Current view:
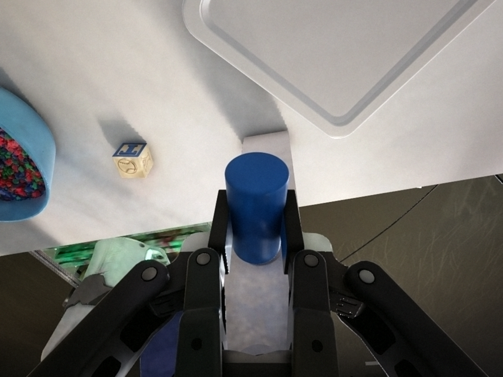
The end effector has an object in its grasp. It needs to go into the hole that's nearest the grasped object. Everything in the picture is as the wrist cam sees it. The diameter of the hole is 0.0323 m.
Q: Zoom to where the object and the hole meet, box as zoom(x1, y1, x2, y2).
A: zoom(120, 90, 370, 340)
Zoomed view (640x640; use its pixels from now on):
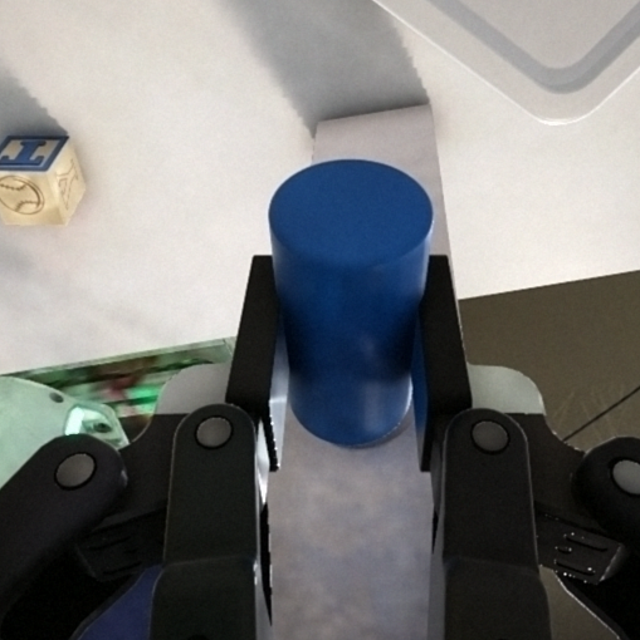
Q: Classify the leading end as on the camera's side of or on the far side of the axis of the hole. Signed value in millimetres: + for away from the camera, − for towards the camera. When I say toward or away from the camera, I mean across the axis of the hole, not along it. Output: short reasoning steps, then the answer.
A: Leading end at [349, 392], hole at [362, 395]
Gap along the axis ≈ 17.4 mm
Pushed straight in, it lands at [362, 433]
Its miss has a component of 36.2 px towards the camera
Scale that way ≈ 3.2 px/mm
Offset = 36.2 / 3.2 = 11.3 mm
Answer: -11.3
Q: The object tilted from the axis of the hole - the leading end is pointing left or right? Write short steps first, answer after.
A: Leading end at [349, 392]
50 mm back along its center line: [350, 236]
If it were straight, that would be at [298, 231]
The difference has a component of 47.5 px right
At about 5.45 px/mm, that's 47.5 / 5.45 = 8.7 mm
Its back end leans asin(8.7 / 50) = 10° that way, so its leading end points left
Answer: Left
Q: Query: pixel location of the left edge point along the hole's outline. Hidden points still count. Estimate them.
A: [304, 413]
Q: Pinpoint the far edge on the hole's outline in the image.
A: [348, 351]
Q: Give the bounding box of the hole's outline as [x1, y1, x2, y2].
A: [303, 348, 422, 448]
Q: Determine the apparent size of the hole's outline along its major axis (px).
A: 121 px
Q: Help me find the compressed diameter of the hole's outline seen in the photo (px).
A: 98 px
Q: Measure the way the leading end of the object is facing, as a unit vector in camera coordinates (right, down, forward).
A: [0.01, 0.72, 0.69]
